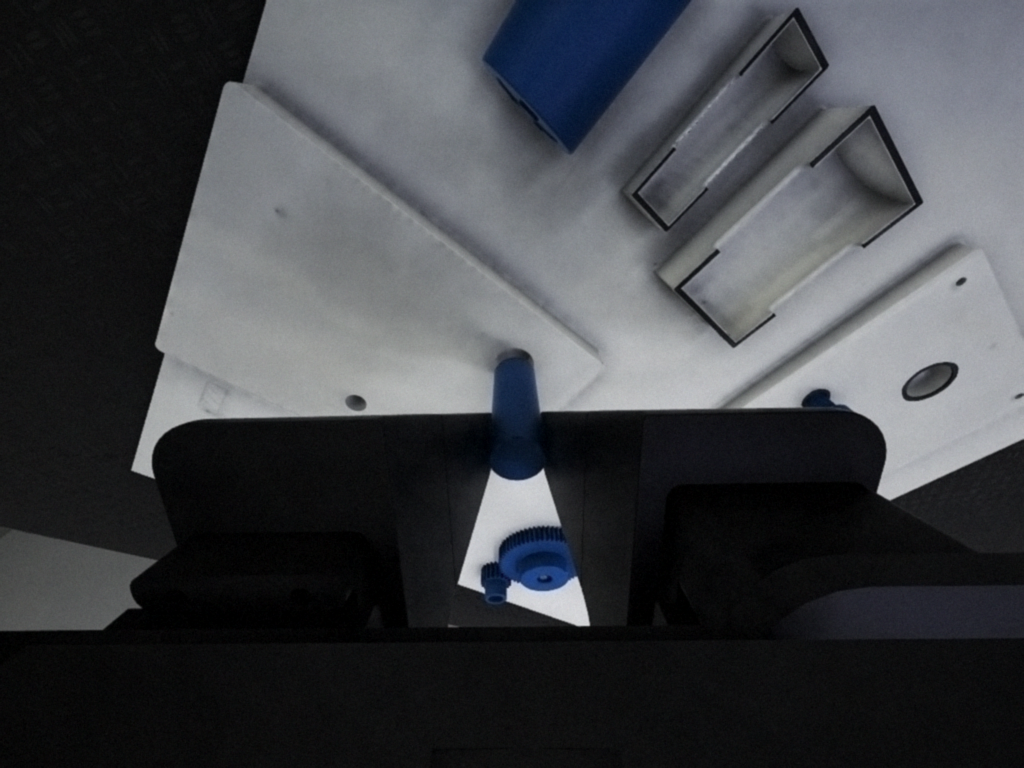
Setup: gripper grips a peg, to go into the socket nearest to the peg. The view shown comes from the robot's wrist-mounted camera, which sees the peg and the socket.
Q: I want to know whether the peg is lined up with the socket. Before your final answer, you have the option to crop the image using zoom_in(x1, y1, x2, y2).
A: zoom_in(370, 290, 610, 530)
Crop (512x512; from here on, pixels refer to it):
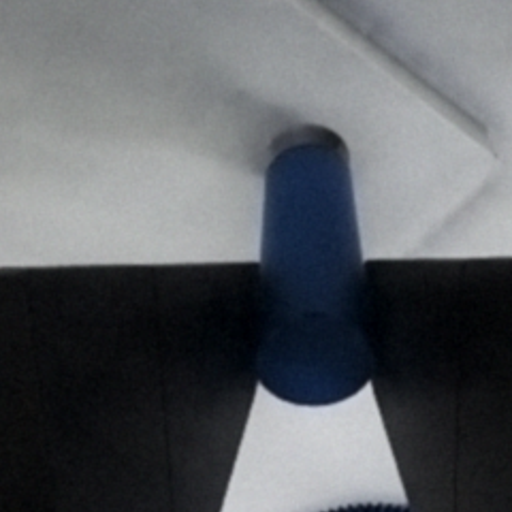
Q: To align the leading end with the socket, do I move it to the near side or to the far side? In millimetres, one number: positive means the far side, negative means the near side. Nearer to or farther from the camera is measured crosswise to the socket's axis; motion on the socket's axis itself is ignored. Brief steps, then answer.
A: Leading end at (308, 182), socket at (306, 162)
Gap along the axis ≈ 10.5 mm
Pushed straight in, it lands at (307, 152)
Its miss has a component of 10.0 px to the near side
Scale that way ≈ 4.34 px/mm
Offset = 10.0 / 4.34 = 2.3 mm
So: 2.3
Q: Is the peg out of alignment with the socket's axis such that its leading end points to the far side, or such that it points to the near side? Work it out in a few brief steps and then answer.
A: If it were straight, the peg would be seen about 34° from end-on
It's seen about 29° from end-on
Its rear end leans 34 - 29 = 5° to the near side, so its leading end points to the far side
So: Far side
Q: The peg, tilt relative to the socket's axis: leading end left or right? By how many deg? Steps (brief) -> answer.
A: Leading end at (308, 182)
30 mm back along its center line: (311, 278)
If it were straight, that would be at (313, 292)
The difference has a component of 1.6 px left
At about 6.65 px/mm, that's 1.6 / 6.65 = 0.2 mm
Its rear end leans asin(0.2 / 30) = 0° that way
So: 0°
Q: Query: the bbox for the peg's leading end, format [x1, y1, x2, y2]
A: [264, 143, 351, 219]
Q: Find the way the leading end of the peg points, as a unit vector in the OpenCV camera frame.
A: [-0.01, -0.50, 0.87]
